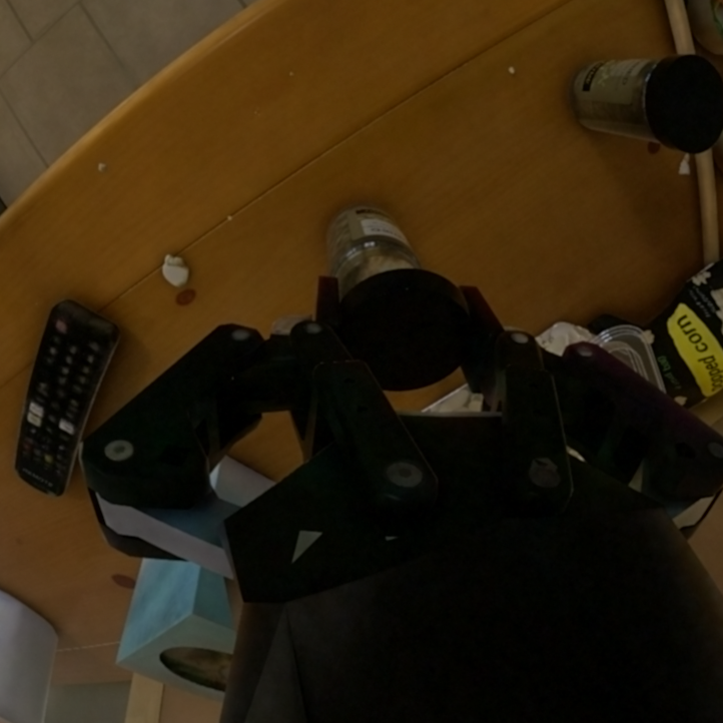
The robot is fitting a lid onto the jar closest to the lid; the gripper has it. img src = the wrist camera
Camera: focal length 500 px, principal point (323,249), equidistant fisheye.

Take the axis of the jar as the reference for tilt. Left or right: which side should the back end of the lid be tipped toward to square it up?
Right
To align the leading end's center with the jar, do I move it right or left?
Left
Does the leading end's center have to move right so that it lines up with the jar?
No
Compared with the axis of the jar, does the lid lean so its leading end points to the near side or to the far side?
Near side
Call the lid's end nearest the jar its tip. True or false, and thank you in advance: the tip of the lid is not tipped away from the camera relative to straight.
True
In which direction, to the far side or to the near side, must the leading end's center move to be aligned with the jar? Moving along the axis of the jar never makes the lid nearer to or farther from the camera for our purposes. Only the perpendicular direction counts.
Far side
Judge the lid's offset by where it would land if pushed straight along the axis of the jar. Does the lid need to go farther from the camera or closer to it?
Farther from the camera, by 4.2 mm.
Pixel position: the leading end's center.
(401,323)
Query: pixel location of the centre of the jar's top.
(380,300)
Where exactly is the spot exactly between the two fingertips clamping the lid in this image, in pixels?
(393,303)
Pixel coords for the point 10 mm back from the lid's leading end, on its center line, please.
(404,344)
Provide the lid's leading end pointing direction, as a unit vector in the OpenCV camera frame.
[0.03, -0.54, 0.84]
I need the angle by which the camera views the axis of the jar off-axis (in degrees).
25°
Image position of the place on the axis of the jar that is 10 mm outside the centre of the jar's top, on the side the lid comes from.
(384,311)
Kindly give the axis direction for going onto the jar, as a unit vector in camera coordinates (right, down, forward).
[-0.01, -0.30, 0.95]
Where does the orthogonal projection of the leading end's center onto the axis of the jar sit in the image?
(392,338)
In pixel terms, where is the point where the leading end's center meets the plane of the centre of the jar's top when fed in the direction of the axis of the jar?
(388,287)
